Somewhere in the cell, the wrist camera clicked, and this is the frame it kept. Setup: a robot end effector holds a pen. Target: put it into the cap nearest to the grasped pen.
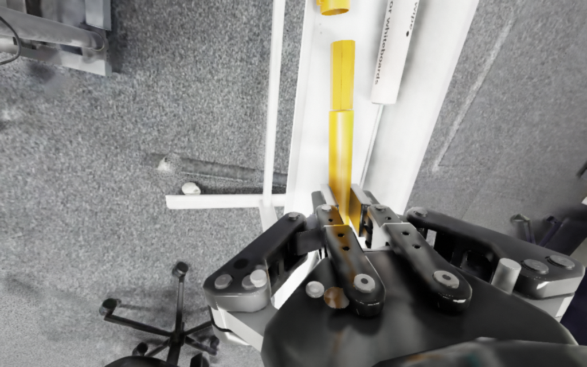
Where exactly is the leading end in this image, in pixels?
(342, 42)
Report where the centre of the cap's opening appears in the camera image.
(335, 12)
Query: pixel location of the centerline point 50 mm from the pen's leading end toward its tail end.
(340, 132)
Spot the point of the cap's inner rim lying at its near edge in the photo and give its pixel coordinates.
(334, 9)
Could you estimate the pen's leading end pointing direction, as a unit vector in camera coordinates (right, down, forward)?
[-0.05, -0.93, -0.36]
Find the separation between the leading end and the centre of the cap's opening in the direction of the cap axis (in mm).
14.7 mm
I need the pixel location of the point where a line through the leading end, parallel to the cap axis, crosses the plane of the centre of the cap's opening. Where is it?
(343, 10)
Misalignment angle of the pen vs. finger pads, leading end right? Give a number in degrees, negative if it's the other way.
0
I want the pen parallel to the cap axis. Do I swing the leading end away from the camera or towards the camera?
towards
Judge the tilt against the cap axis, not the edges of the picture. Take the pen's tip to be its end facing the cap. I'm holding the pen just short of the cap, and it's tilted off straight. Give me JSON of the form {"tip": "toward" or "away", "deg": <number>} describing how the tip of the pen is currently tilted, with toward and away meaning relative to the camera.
{"tip": "away", "deg": 6}
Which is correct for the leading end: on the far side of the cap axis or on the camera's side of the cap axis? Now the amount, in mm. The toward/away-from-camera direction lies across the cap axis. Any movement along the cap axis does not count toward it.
Can't tell exactly from this view: probably between 5.0 mm to the camera's side and 6.0 mm to the far side. I'd look again from closer, or from another side.
